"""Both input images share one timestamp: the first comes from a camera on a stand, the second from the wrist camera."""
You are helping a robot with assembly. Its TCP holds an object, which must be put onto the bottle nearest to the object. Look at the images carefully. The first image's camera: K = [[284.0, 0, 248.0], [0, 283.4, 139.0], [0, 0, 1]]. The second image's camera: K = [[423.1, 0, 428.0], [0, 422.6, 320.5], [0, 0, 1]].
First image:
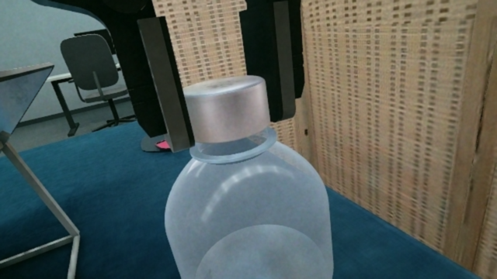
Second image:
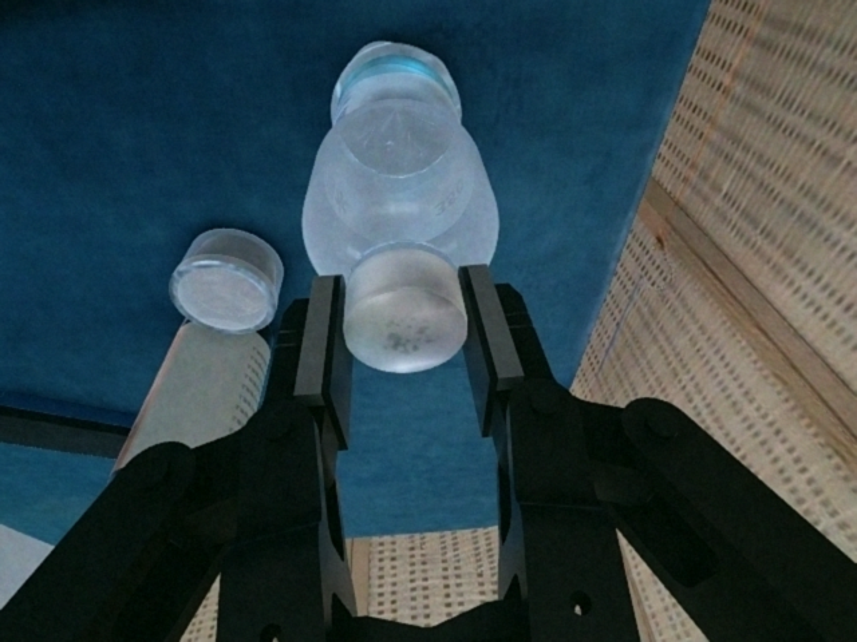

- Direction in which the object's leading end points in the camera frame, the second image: [-0.09, -0.72, 0.69]
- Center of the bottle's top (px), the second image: (404, 288)
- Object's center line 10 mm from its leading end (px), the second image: (405, 321)
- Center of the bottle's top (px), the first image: (233, 139)
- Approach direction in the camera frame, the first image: [0.17, 0.92, 0.36]
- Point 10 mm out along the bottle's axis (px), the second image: (405, 314)
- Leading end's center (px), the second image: (403, 294)
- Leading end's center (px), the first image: (227, 126)
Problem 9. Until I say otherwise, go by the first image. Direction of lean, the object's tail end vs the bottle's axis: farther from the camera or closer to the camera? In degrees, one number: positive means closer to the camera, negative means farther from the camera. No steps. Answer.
0
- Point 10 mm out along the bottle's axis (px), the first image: (227, 112)
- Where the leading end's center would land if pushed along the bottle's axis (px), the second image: (403, 283)
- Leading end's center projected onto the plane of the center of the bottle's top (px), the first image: (230, 138)
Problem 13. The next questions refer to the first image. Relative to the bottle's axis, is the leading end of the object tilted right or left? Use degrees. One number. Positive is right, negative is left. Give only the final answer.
-1
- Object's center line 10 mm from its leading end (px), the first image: (222, 98)
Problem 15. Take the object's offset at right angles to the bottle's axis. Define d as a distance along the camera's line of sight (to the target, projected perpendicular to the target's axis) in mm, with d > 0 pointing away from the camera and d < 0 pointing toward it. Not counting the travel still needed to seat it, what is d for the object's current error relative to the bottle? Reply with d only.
1.9
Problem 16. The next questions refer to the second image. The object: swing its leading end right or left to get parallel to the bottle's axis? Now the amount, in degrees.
1° right
